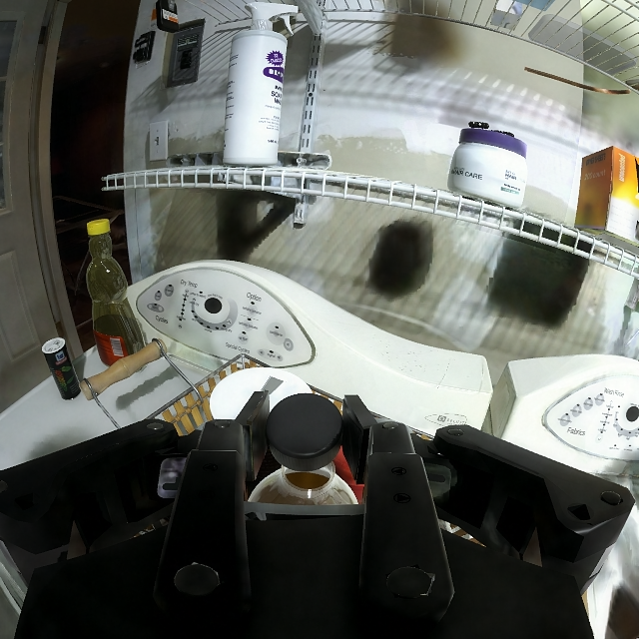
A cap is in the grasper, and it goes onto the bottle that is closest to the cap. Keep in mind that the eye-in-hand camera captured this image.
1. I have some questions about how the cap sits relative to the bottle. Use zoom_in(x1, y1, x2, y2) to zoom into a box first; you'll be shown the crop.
zoom_in(220, 370, 400, 550)
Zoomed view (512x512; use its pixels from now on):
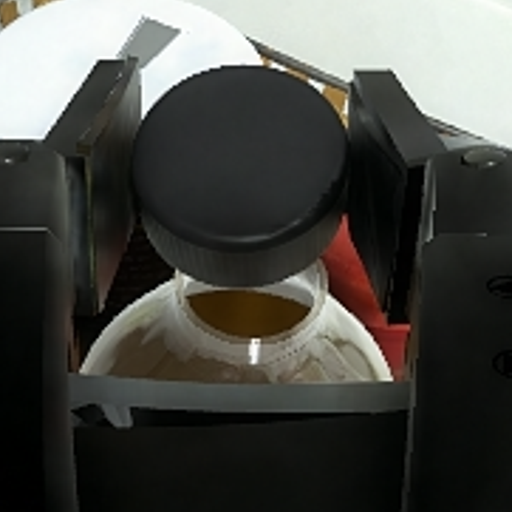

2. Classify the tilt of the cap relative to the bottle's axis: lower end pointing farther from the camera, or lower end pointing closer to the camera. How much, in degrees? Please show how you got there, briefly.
If it were straight, the cap would be seen about 40° from end-on
It's seen about 28° from end-on
Its back end leans 40 - 28 = 12° closer to the camera, so its lower end points farther from the camera
Final answer: Farther, 12 deg

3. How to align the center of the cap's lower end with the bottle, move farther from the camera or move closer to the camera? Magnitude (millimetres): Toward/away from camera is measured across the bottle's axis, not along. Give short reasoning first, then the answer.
Lower end at [243, 195], bottle at [250, 279]
Gap along the axis ≈ 27.8 mm
Pushed straight on, it lands at [231, 299]
Its miss has a component of 22.1 px closer to the camera
Scale that way ≈ 4.82 px/mm
Offset = 22.1 / 4.82 = 4.6 mm
Final answer: Farther, 4.6 mm

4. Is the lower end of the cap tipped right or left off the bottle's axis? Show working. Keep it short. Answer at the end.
Lower end at [243, 195]
10 mm back along its center line: [242, 160]
If it were straight, that would be at [248, 149]
The difference has a component of 4.3 px left
At about 7.41 px/mm, that's 4.3 / 7.41 = 0.6 mm
Its back end leans asin(0.6 / 10) = 3° that way, so its lower end points right
Final answer: Right

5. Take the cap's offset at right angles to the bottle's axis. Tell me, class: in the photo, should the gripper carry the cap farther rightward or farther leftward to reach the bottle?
It should carry it farther rightward.

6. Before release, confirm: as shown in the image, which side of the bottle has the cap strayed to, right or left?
Left

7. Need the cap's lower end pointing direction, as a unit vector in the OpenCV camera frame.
[-0.03, 0.77, 0.64]
